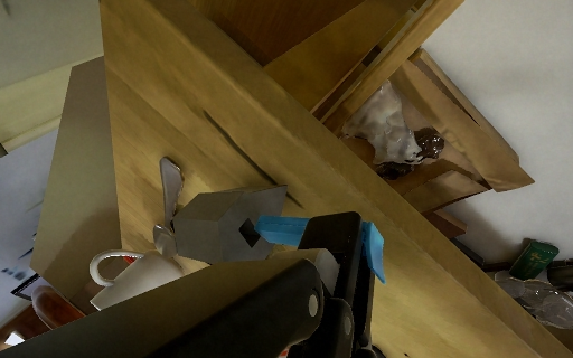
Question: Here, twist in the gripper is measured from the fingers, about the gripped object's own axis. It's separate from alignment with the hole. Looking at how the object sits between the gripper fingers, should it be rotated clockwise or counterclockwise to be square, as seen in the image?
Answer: Clockwise

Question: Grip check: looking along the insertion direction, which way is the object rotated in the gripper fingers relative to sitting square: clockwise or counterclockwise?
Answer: Counterclockwise

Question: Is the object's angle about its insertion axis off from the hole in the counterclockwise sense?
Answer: Yes.

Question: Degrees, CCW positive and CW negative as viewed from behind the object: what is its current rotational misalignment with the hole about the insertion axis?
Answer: 14°

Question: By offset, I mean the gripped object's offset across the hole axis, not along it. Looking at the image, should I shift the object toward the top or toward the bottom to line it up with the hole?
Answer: Shift it toward the bottom of the image.
